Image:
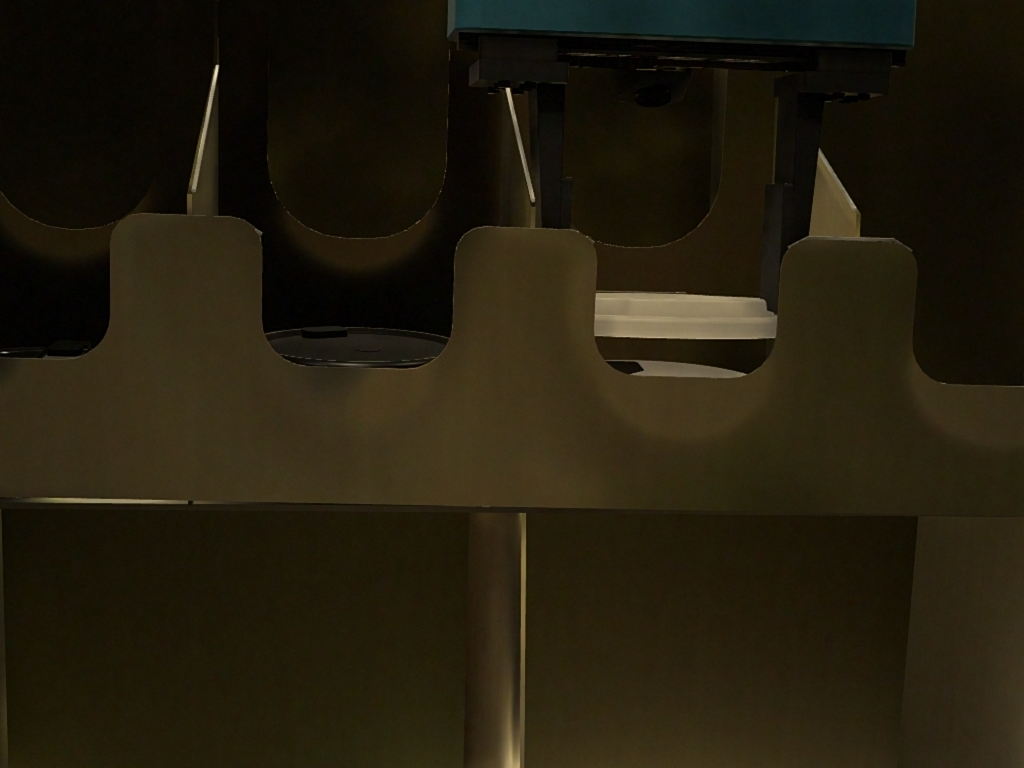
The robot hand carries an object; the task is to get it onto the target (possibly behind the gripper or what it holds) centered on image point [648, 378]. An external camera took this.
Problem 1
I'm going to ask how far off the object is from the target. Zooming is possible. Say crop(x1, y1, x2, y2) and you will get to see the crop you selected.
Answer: crop(440, 60, 910, 530)
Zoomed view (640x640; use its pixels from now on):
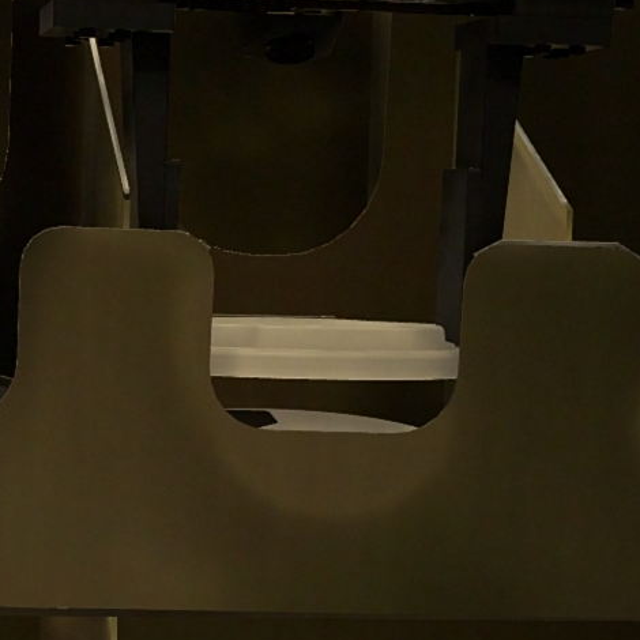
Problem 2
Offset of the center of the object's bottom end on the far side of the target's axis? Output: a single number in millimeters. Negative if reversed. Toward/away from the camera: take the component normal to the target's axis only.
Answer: -3.3
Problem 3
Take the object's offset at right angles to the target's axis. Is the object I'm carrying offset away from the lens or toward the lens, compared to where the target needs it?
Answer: It's offset toward the lens.
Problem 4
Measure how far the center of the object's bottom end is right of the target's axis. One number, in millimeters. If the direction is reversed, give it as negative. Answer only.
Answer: 0.3
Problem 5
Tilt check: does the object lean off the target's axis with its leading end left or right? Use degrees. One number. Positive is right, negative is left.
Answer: 1.4
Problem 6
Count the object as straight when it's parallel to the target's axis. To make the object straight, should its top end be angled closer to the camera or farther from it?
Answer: It should be angled closer to the camera.
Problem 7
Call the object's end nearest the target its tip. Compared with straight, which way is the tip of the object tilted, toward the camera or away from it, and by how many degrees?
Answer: Toward the camera, 6.4°
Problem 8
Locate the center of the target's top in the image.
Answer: (283, 434)
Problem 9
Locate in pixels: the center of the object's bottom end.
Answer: (287, 370)
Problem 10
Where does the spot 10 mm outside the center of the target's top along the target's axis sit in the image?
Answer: (285, 394)
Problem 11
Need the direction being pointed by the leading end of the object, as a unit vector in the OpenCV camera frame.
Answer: [-0.02, 1.00, 0.07]
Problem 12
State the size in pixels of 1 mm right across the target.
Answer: 4.0
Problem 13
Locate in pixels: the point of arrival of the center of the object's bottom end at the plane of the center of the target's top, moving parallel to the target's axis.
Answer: (284, 436)
